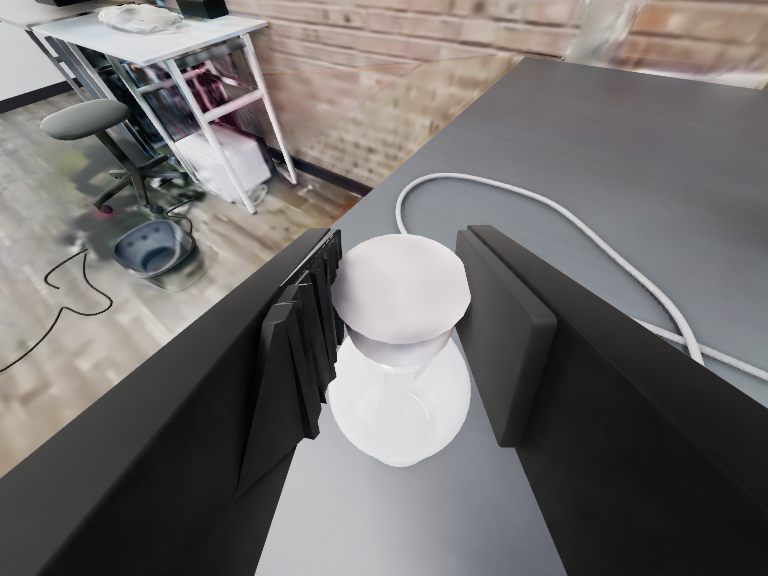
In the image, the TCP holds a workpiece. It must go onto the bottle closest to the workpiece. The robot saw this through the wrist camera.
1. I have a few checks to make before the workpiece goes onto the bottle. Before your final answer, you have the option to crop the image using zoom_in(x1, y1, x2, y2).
zoom_in(300, 230, 470, 400)
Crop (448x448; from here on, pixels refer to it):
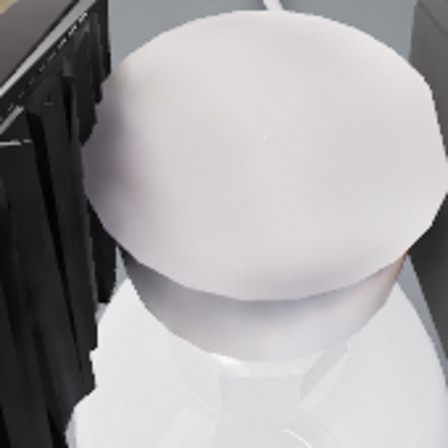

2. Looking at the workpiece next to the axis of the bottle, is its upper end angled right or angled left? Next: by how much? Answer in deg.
1° right

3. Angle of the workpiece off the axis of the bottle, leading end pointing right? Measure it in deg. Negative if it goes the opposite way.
-1

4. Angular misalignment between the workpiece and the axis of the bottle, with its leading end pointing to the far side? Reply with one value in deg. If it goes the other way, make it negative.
-4

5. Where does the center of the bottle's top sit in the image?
(258, 281)

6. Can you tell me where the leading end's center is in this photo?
(261, 226)

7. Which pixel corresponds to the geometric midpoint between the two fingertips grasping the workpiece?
(259, 115)

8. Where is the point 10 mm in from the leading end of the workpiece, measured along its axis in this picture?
(262, 173)

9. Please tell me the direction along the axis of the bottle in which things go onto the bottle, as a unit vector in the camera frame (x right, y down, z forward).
[0.05, 0.57, 0.82]

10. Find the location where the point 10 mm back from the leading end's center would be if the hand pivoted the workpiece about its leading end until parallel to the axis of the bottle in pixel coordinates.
(261, 178)

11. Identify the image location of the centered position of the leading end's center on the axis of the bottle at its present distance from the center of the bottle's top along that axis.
(257, 223)

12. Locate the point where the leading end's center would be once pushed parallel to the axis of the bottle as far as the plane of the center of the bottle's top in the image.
(261, 283)
